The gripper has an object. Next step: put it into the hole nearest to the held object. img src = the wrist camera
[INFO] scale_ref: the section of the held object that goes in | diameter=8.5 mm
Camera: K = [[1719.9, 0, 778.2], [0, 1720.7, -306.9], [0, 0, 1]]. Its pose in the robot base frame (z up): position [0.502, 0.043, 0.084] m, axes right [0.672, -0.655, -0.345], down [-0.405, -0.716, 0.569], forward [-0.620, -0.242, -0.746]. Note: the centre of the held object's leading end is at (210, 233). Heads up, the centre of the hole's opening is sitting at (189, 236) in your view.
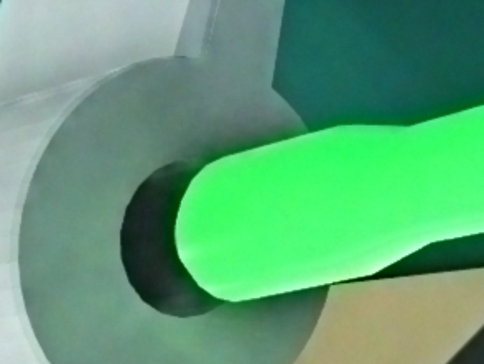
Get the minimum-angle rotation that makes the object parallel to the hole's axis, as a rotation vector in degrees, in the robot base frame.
[-1, -4, 1]
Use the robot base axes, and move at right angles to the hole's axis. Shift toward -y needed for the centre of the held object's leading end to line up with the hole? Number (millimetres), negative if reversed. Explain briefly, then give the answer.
Move toward the bottom of the picture ≈ 0.0 mm, along [-0.12, -0.74, 0.66]
Move further from the camera ≈ -0.5 mm, along [-0.11, -0.65, -0.75]
y: 0.0 × -0.74 + -0.5 × -0.65 = 0.3 mm
Answer: -0.3
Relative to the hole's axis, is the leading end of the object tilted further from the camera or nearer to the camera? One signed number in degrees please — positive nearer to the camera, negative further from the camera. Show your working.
If it were straight, the object would be seen about 33° from end-on
It's seen about 38° from end-on
Its tail end leans 38 - 33 = 5° further from the camera, so its leading end points nearer to the camera
Answer: 5
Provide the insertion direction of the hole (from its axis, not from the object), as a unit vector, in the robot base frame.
[-0.99, 0.16, 0.00]
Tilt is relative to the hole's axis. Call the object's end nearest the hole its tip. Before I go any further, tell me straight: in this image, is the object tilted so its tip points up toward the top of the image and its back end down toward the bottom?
No
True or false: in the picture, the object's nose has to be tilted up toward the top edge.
True
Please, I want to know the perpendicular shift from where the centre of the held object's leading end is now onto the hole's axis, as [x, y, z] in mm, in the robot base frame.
[0.1, 0.3, 0.3]
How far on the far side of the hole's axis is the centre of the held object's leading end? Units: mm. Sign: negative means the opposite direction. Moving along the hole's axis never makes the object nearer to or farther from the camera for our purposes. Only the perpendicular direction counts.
0.5
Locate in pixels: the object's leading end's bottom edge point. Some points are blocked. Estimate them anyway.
(216, 293)
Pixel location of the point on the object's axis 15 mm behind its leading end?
(376, 194)
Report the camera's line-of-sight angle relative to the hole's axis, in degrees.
33°
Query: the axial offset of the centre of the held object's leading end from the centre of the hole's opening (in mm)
1.5 mm
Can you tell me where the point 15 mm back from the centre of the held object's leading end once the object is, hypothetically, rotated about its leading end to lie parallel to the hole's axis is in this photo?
(362, 205)
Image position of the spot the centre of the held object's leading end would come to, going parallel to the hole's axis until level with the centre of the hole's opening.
(196, 236)
